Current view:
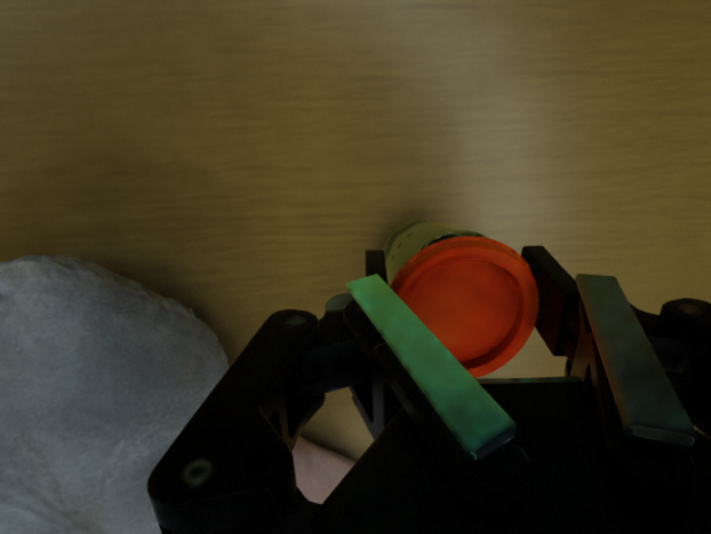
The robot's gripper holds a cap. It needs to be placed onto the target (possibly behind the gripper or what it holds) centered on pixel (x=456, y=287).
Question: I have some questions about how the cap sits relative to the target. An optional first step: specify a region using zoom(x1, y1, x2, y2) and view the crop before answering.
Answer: zoom(260, 140, 530, 410)
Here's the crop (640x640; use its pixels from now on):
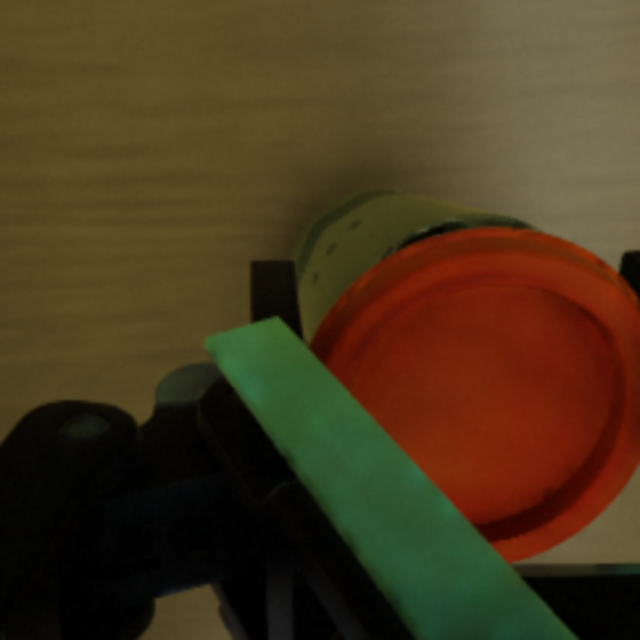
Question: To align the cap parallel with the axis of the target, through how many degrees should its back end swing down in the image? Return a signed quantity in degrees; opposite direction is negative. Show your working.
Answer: Leading end at [474, 397]
10 mm back along its center line: [491, 430]
If it were straight, that would be at [498, 421]
The difference has a component of 9.0 px down in the image
At about 6.9 px/mm, that's 9.0 / 6.9 = 1.3 mm
Its back end leans asin(1.3 / 10) = 7° that way, so its leading end points up in the image
=> -7
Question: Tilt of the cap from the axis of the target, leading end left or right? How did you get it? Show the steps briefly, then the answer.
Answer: Leading end at [474, 397]
10 mm back along its center line: [491, 430]
If it were straight, that would be at [498, 421]
The difference has a component of 6.6 px left
At about 7.08 px/mm, that's 6.6 / 7.08 = 0.9 mm
Its back end leans asin(0.9 / 10) = 5° that way, so its leading end points right
=> Right
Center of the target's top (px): [465, 349]
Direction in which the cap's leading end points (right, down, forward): [-0.02, -0.37, 0.93]
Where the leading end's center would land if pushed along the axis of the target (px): [428, 351]
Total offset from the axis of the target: 6.3 mm
